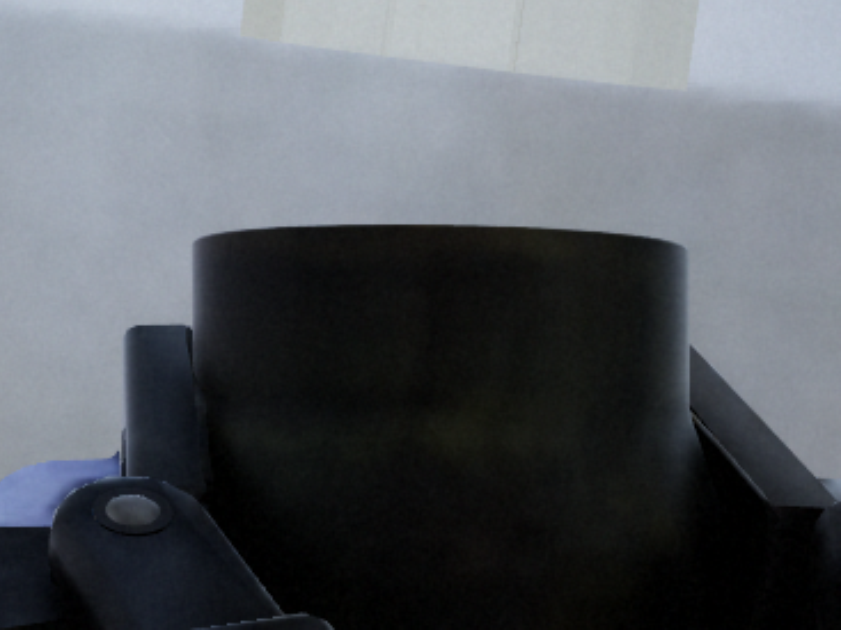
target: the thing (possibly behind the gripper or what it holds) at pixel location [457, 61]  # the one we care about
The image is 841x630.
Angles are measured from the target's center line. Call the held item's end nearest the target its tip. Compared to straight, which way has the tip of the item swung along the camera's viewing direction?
Away from the camera
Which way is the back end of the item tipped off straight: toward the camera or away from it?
The back end is tipped toward the camera.
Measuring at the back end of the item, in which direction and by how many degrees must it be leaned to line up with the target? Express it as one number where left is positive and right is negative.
+8°
